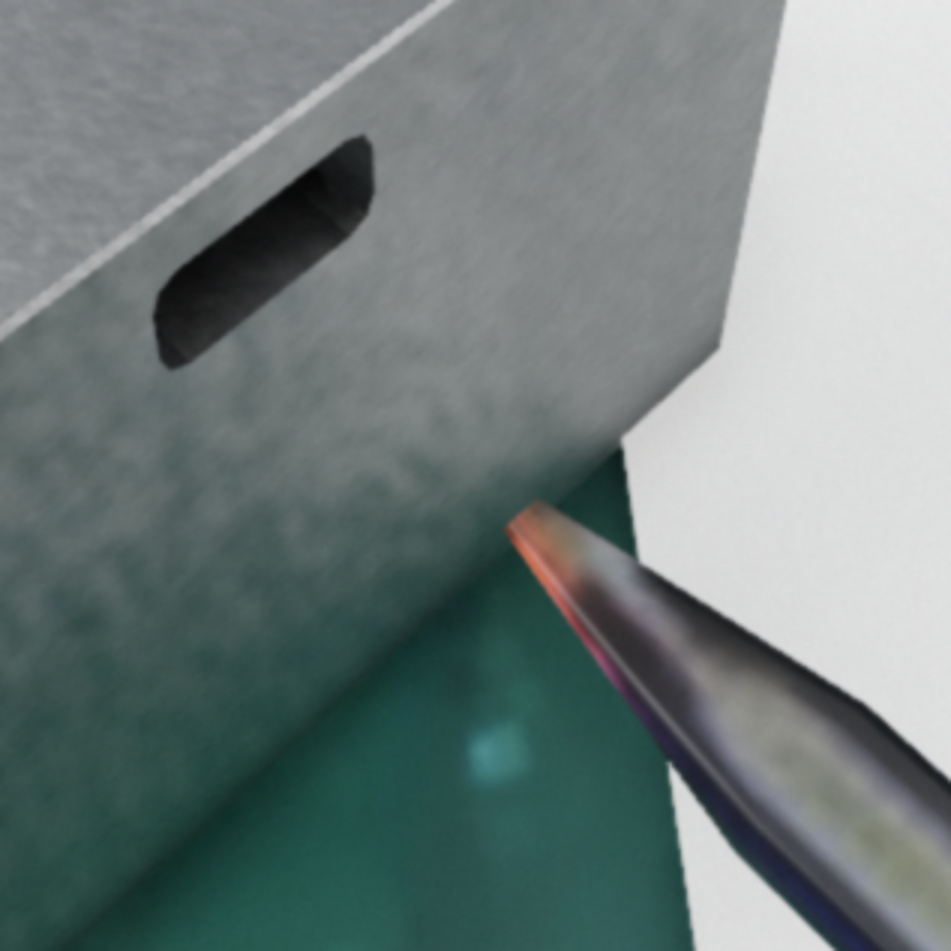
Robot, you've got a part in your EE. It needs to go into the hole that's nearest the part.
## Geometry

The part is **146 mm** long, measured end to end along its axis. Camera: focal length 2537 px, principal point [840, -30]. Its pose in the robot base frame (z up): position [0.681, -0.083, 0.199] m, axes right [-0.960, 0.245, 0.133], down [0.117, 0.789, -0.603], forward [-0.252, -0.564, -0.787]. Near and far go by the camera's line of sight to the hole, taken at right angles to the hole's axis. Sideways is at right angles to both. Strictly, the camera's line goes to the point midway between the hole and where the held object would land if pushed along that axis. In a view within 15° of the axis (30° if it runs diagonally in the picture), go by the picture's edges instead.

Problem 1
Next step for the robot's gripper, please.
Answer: It's lined up and straight, so push it straight in.
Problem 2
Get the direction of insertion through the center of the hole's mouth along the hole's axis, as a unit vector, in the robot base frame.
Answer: [0.56, -0.83, 0.00]
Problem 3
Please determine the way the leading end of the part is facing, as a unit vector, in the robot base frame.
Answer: [0.56, -0.83, 0.00]
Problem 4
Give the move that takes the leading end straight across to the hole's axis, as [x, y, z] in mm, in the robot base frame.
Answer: [-0.4, -0.3, 1.7]
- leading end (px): [522, 514]
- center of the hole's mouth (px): [268, 252]
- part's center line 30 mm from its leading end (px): [943, 911]
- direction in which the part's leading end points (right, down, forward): [-0.74, -0.59, 0.33]
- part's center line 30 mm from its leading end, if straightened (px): [946, 909]
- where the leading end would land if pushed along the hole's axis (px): [262, 273]
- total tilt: 0°
